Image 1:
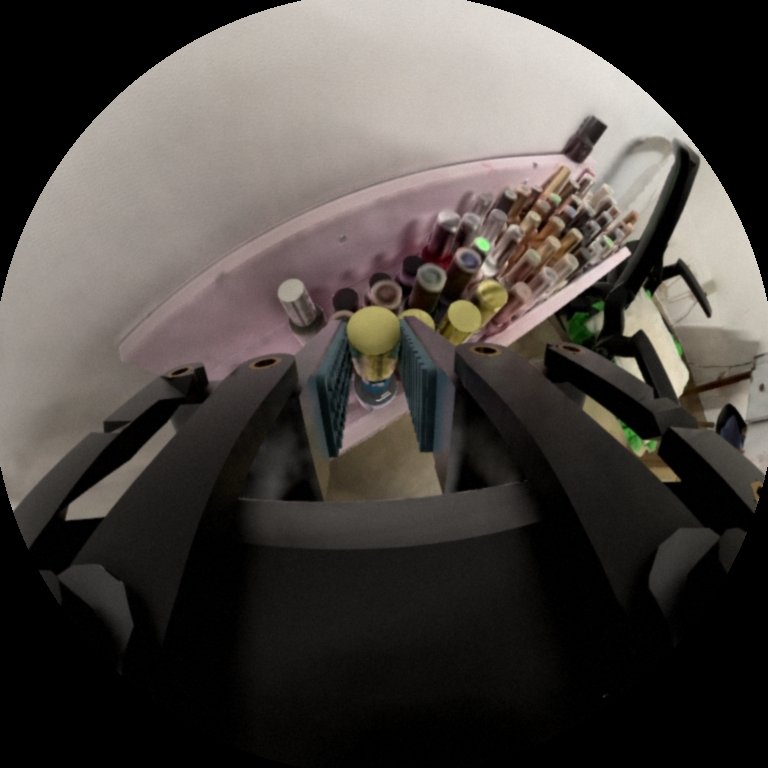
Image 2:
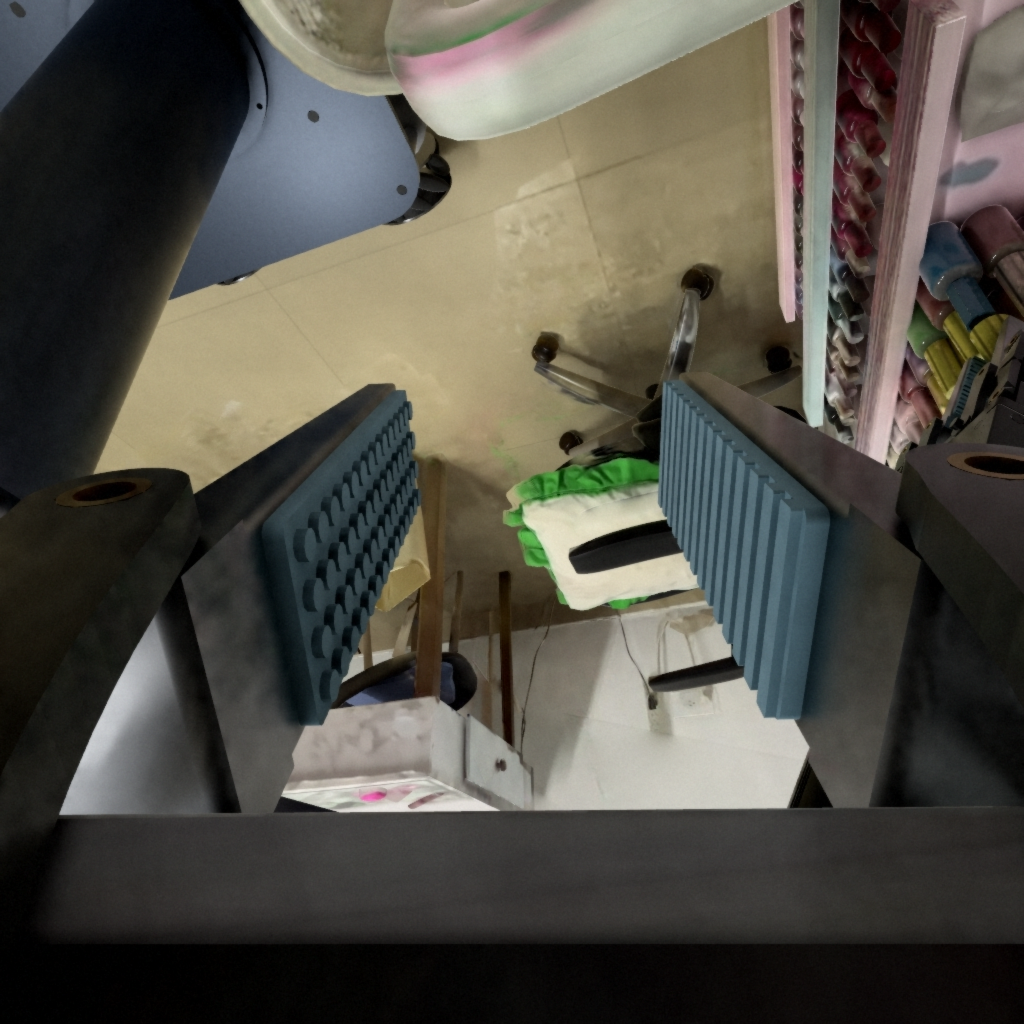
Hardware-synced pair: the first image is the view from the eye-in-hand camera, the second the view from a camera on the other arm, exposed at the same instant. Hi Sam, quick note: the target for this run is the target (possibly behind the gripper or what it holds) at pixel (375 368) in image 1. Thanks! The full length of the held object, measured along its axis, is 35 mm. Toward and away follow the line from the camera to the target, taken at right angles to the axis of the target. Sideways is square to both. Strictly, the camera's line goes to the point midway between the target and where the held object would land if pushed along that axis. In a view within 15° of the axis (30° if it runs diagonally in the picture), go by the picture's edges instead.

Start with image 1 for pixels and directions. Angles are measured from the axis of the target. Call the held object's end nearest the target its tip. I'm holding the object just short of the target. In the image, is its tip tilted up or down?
Down
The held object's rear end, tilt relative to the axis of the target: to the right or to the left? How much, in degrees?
left, 1 deg
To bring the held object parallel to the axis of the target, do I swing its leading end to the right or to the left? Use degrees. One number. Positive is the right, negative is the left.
-1
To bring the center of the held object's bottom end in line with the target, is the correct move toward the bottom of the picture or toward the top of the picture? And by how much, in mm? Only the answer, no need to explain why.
down, 2.7 mm
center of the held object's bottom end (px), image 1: x=374, y=360
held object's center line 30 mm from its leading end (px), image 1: x=374, y=334
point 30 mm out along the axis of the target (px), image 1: x=376, y=350
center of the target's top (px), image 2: x=981, y=322
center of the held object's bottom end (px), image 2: x=989, y=328
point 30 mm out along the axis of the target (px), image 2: x=1003, y=358
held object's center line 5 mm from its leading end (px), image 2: x=993, y=333
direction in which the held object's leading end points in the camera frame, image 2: [-0.08, -0.83, 0.56]
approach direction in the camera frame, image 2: [-0.01, -0.83, 0.55]
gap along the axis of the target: 5.0 mm
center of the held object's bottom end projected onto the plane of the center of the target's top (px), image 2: x=986, y=322
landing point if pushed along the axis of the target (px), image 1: x=374, y=363
